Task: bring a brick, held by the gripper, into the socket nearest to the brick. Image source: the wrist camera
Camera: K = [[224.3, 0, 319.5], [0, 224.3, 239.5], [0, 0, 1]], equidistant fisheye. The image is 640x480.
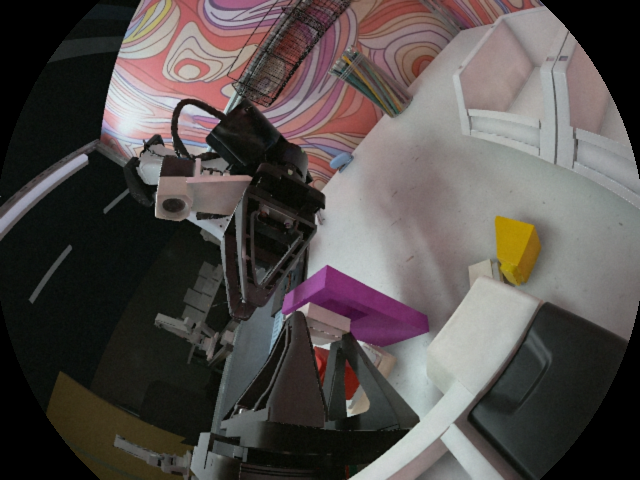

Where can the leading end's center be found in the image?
[317, 317]
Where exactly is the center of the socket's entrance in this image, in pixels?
[335, 314]
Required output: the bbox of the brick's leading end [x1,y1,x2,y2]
[286, 301, 350, 330]
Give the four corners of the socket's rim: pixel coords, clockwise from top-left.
[302, 313], [330, 298], [369, 314], [338, 327]
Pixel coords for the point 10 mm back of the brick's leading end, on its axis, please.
[315, 331]
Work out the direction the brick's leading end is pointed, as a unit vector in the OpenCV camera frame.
[0.14, -0.71, 0.69]
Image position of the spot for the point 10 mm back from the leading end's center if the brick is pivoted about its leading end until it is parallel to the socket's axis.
[315, 331]
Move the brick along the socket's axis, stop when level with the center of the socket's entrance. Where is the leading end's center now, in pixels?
[318, 311]
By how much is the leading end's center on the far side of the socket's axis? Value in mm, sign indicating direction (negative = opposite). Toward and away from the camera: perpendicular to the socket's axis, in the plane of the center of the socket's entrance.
-2.1
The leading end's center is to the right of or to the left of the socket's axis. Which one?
Left
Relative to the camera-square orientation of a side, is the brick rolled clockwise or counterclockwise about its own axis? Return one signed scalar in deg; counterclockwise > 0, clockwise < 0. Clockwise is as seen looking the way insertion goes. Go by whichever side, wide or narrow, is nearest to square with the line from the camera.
-30
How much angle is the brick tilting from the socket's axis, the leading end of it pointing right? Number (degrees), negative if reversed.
2
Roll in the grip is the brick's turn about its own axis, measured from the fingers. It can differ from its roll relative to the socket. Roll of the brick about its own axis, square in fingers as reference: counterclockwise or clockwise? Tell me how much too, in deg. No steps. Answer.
1° clockwise
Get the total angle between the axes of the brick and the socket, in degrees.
2
